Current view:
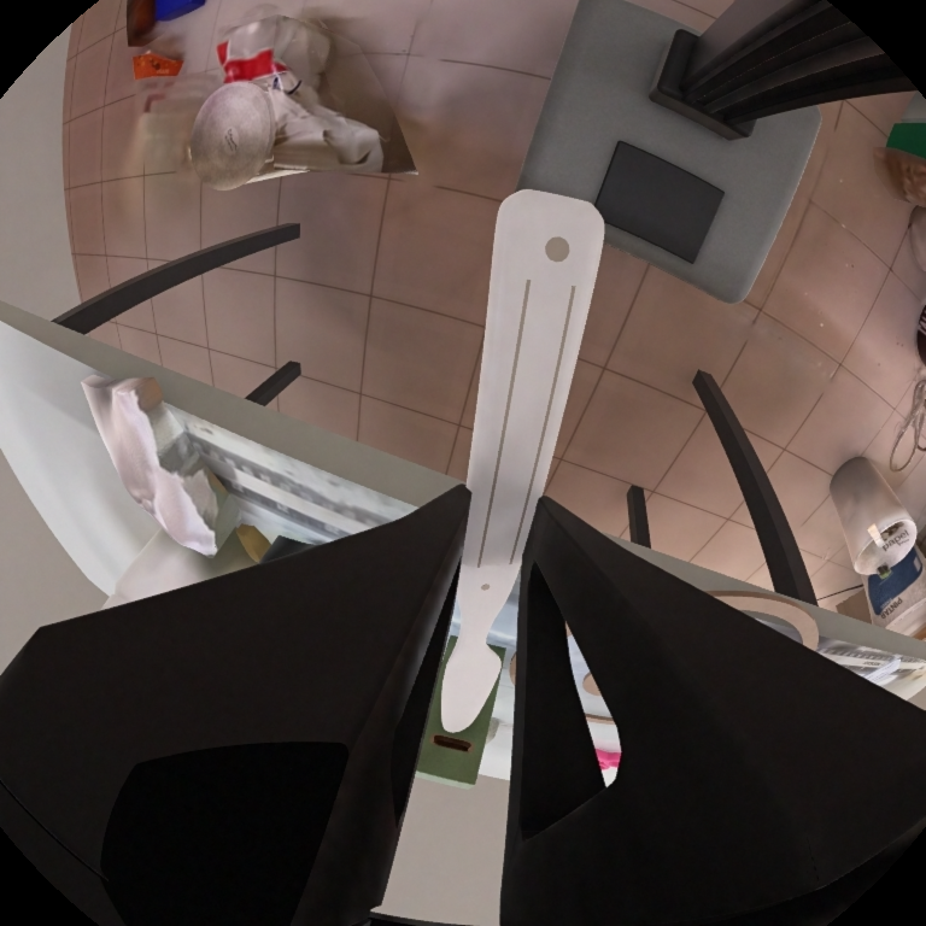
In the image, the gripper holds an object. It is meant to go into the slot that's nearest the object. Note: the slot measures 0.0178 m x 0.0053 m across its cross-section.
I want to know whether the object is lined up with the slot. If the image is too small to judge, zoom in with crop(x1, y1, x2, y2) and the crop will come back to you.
crop(410, 660, 540, 790)
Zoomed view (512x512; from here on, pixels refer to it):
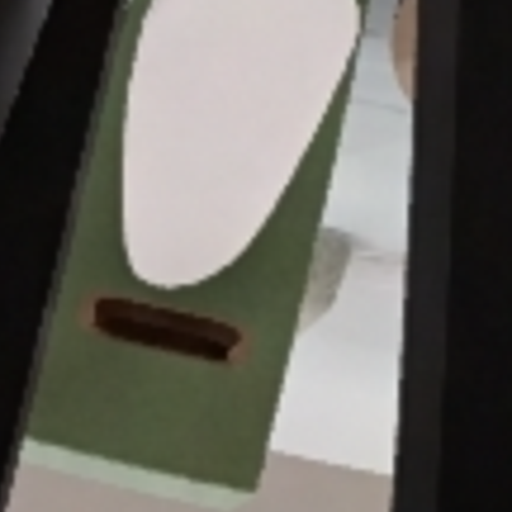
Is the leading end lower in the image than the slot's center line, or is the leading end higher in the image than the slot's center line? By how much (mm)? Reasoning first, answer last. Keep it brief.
Leading end at [179, 281], slot at [165, 328]
Gap along the axis ≈ 10.1 mm
Pushed straight in, it lands at [173, 297]
Its miss has a component of 31.8 px up in the image
Scale that way ≈ 7.61 px/mm
Offset = 31.8 / 7.61 = 4.2 mm
Final answer: 4.2 mm higher
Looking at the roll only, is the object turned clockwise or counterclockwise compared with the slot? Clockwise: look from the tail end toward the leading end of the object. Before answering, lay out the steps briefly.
Across its leading end, its midline runs from [152, 285] to [207, 277]
Matched to the slot, that would run from [152, 274] to [206, 287]
So it's rolled about 25° counterclockwise
Final answer: counterclockwise
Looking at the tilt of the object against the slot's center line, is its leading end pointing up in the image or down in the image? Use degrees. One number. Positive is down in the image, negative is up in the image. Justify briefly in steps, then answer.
Leading end at [179, 281]
50 mm back along its center line: [227, 114]
If it were straight, that would be at [222, 171]
The difference has a component of 58.0 px up in the image
At about 10.24 px/mm, that's 58.0 / 10.24 = 5.7 mm
Its tail end leans asin(5.7 / 50) = 7° that way, so its leading end points down in the image
Final answer: +7
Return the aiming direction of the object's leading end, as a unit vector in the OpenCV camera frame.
[-0.10, 0.83, 0.55]
